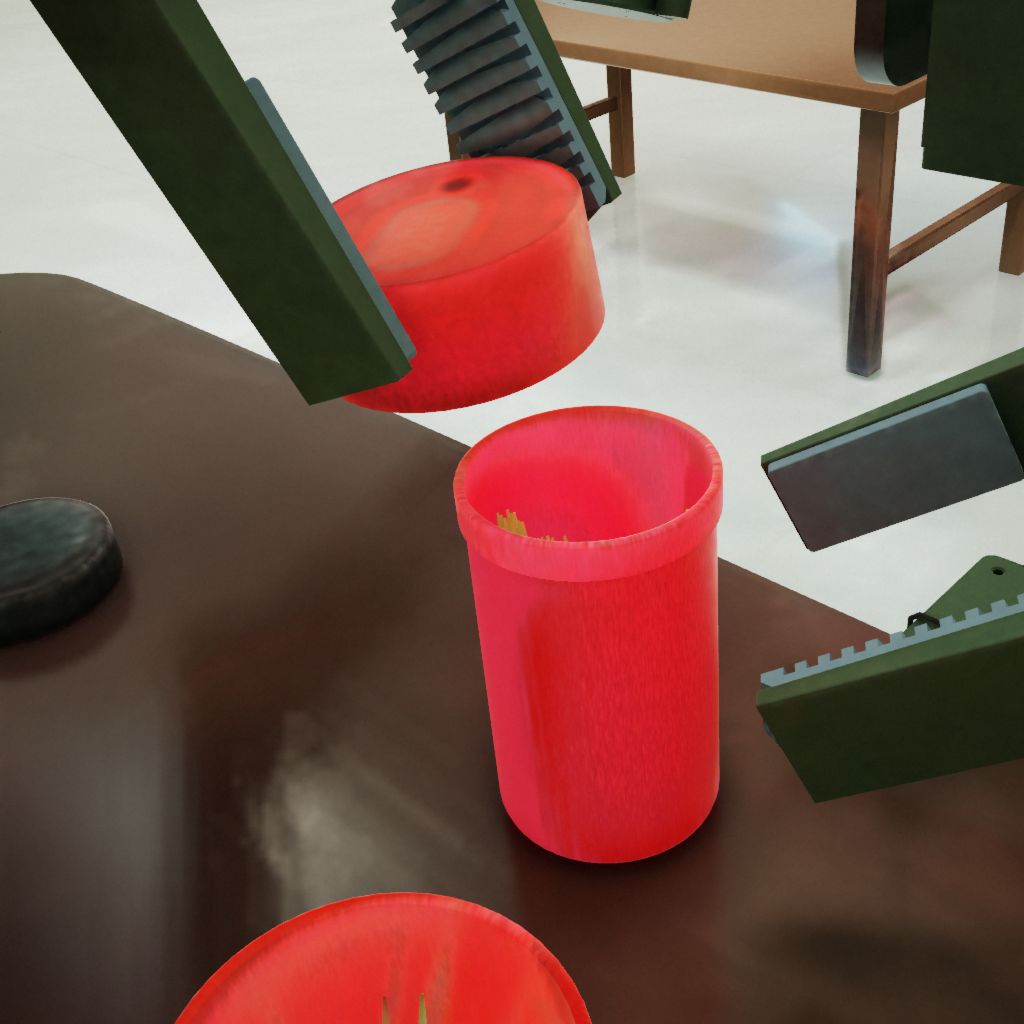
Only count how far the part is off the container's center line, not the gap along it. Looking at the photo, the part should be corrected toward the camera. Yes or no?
Yes
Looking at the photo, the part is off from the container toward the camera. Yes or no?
No
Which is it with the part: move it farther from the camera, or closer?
Move it closer to the camera, 14.1 mm.
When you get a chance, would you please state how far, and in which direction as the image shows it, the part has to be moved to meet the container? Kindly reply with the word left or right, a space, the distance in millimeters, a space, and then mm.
right 19.5 mm
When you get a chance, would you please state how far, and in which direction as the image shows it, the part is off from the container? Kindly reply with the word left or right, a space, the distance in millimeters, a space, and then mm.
left 19.5 mm
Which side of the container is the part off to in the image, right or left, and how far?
Left, 19.5 mm
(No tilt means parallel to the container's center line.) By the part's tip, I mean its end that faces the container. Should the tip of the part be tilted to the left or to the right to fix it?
The tip should be tilted to the left.
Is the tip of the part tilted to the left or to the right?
The tip is tilted to the right.
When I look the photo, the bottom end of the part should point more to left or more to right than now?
left
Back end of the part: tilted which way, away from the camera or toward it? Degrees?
Toward the camera, 2°
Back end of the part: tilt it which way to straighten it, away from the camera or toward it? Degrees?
Away from the camera, 2°
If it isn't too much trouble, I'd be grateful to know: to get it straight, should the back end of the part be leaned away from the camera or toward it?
Away
